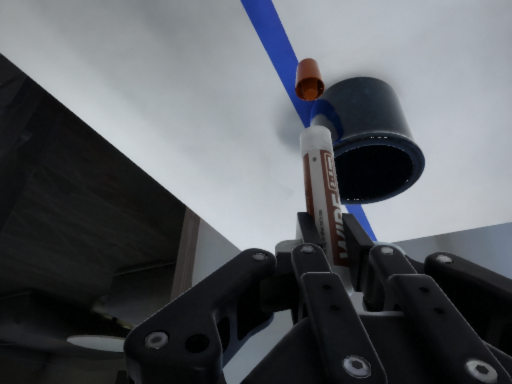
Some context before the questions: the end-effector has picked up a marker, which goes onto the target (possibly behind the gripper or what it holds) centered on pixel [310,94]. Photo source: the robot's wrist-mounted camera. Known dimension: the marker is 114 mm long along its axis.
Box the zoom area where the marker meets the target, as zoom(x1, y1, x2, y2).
zoom(230, 70, 380, 220)
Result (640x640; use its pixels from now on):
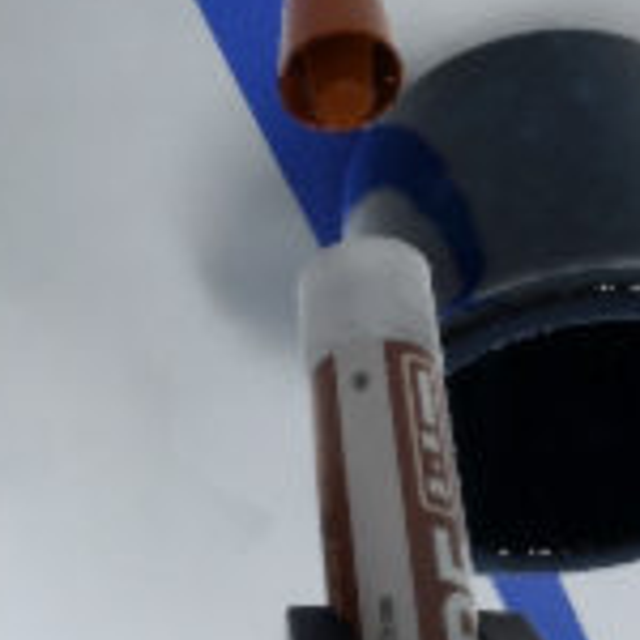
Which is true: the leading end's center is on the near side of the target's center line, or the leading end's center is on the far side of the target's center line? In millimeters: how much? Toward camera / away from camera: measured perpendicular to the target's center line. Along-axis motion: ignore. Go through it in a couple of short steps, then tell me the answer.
Leading end at [362, 279], target at [342, 106]
Gap along the axis ≈ 31.0 mm
Pushed straight on, it lands at [347, 131]
Its miss has a component of 25.8 px to the far side
Scale that way ≈ 5.37 px/mm
Offset = 25.8 / 5.37 = 4.8 mm
=> far side, 4.8 mm
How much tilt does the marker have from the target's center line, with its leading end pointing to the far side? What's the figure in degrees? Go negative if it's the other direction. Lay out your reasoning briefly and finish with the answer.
If it were straight, the marker would be seen about 45° from end-on
It's seen about 50° from end-on
Its back end leans 50 - 45 = 5° to the far side, so its leading end points to the near side
=> -5
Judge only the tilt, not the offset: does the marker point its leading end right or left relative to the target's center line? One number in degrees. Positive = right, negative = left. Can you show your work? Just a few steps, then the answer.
Leading end at [362, 279]
50 mm back along its center line: [400, 602]
If it were straight, that would be at [393, 586]
The difference has a component of 5.9 px right
At about 8.64 px/mm, that's 5.9 / 8.64 = 0.7 mm
Its back end leans asin(0.7 / 50) = 1° that way, so its leading end points left
=> -1
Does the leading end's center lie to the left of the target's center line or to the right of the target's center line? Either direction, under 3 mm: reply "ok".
ok
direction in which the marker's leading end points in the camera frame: [0.00, -0.86, 0.51]
